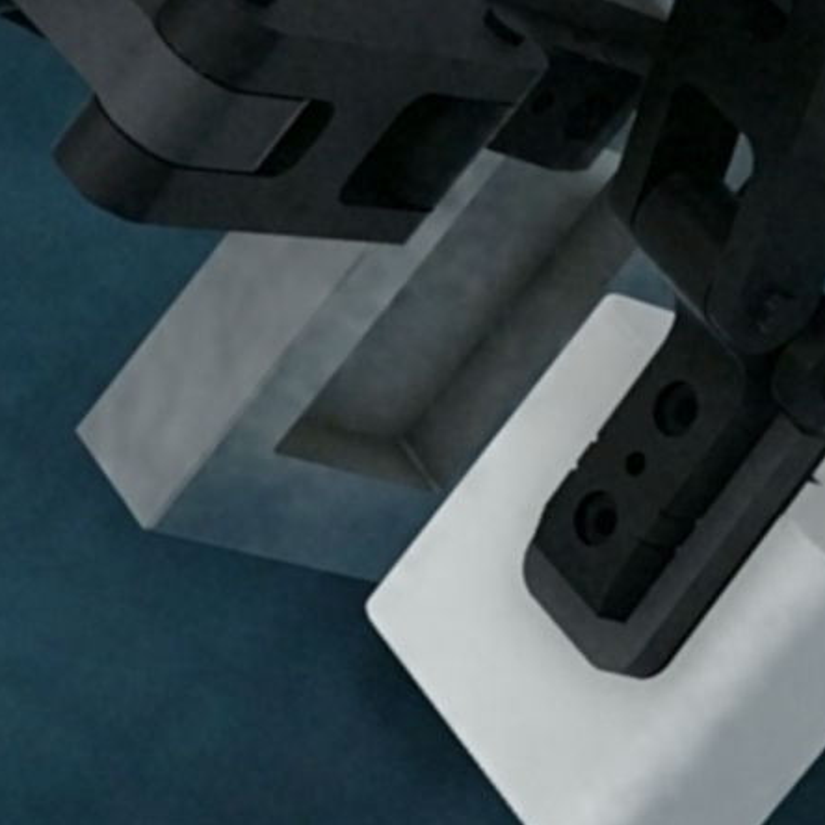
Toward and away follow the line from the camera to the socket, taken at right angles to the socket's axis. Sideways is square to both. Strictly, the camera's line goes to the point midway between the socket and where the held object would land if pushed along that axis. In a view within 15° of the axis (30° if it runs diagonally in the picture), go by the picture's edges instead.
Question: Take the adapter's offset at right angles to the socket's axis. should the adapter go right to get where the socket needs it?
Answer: yes
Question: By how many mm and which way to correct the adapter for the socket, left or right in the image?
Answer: 5.1 mm right
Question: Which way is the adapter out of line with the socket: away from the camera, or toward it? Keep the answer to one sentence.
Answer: It is out of line away from the camera.
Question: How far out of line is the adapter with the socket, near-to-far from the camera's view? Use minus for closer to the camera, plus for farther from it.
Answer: +5.3 mm
